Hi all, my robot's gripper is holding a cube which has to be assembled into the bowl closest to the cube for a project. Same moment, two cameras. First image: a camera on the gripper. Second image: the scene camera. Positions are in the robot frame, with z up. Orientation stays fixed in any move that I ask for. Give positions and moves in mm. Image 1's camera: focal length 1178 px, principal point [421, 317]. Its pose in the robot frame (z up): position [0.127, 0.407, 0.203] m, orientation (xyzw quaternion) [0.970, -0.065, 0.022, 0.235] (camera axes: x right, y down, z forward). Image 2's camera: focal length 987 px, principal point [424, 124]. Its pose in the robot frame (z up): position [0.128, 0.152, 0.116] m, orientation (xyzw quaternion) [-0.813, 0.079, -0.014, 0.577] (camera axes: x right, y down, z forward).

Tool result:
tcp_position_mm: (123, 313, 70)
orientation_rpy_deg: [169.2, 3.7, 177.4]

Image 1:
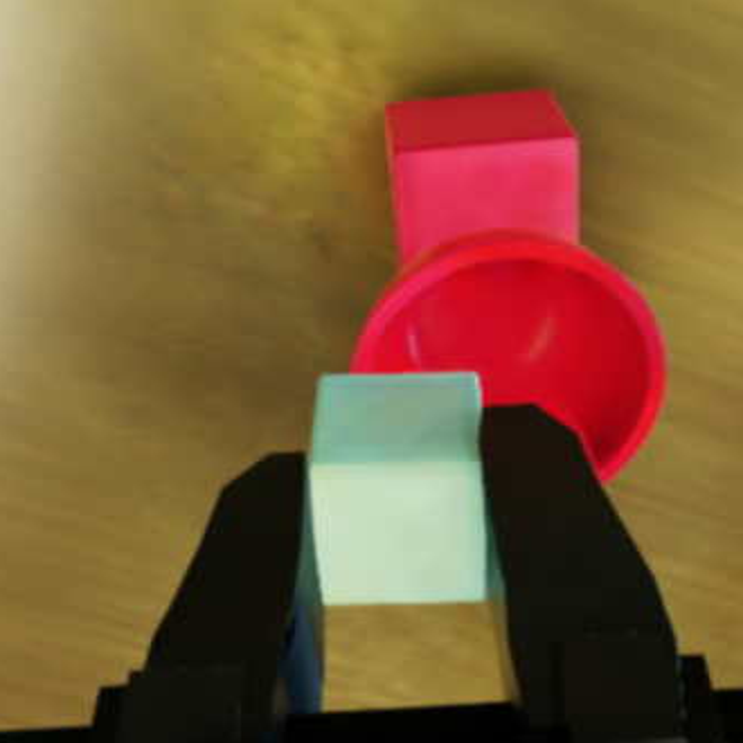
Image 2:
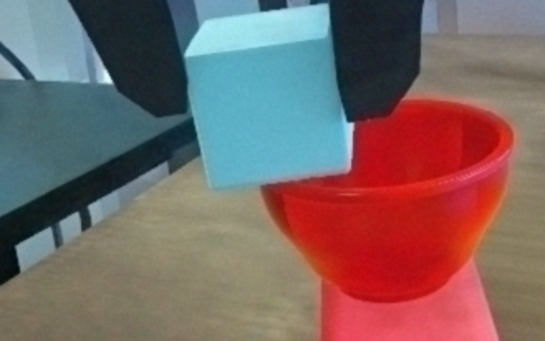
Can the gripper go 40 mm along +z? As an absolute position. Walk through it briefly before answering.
Now at (123, 313, 70)
Move by (0, 0, 40)
x: 123 + 0 = 123
y: 313 + 0 = 313
z: 70 + 40 = 110
Final answer: (123, 313, 110)

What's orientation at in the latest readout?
[169.2, 3.7, 177.4]

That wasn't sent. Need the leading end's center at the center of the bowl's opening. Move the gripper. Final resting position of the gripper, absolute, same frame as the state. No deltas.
(140, 318, 69)
